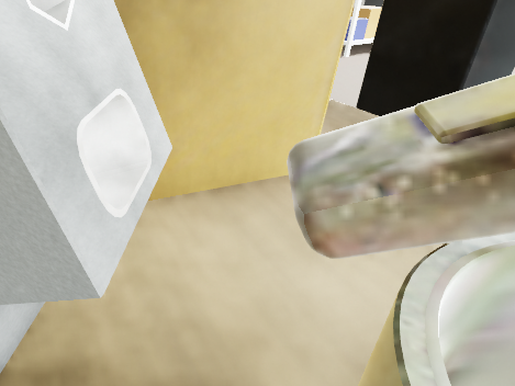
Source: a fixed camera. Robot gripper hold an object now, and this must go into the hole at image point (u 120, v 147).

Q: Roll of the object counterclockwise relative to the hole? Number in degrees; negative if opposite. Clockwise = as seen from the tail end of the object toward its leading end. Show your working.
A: Across its leading end, its midline runs from [285, 177] to [304, 221]
Matched to the hole, that would run from [284, 175] to [304, 224]
So it's rolled about 7° counterclockwise
Answer: 7
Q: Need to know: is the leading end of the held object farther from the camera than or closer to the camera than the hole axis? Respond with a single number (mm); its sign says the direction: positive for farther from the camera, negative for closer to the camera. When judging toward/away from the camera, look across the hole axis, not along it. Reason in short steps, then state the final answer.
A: Leading end at [295, 200], hole at [120, 147]
Gap along the axis ≈ 31.1 mm
Pushed straight in, it lands at [153, 224]
Its miss has a component of 14.2 px farther from the camera
Scale that way ≈ 1.84 px/mm
Offset = 14.2 / 1.84 = 7.7 mm
Answer: 7.7
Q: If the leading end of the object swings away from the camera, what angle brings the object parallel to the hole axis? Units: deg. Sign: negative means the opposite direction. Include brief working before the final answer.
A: If it were straight, the object would be seen about 87° from end-on
It's seen about 84° from end-on
Its tail end leans 87 - 84 = 3° closer to the camera, so its leading end points farther from the camera
Answer: -3
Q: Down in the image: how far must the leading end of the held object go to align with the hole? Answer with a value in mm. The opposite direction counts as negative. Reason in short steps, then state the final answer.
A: Leading end at [295, 200], hole at [120, 147]
Gap along the axis ≈ 31.1 mm
Pushed straight in, it lands at [153, 224]
Its miss has a component of 82.0 px down in the image
Scale that way ≈ 4.35 px/mm
Offset = 82.0 / 4.35 = 18.9 mm
Answer: -18.9
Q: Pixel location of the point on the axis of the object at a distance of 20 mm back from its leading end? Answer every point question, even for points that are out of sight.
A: [419, 171]
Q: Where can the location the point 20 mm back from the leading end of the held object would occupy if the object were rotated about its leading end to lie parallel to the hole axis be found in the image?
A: [421, 179]
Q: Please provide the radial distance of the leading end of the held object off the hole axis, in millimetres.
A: 20.3
